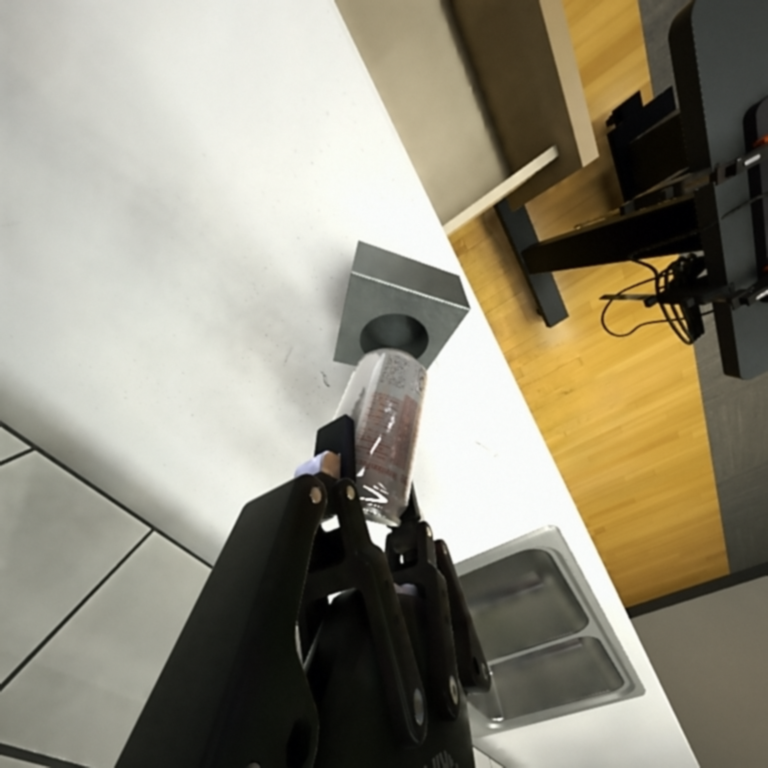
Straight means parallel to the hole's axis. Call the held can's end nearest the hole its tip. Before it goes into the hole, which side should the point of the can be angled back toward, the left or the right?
It should be angled back toward the left.

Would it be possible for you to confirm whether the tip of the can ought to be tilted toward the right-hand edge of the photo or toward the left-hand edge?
It ought to be tilted toward the left-hand edge.

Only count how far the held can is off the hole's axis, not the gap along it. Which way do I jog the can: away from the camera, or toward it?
toward

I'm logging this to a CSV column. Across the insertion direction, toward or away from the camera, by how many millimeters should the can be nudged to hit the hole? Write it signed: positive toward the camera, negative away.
4.7
